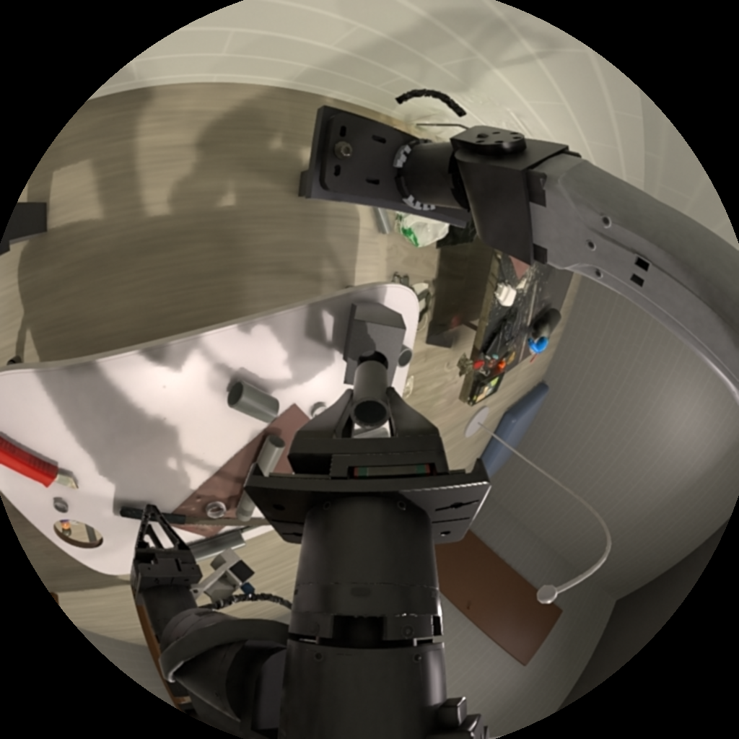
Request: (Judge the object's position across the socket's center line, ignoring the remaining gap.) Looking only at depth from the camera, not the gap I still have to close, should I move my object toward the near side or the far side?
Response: Toward the far side.
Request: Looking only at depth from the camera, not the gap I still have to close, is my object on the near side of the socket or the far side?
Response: It's on the near side.
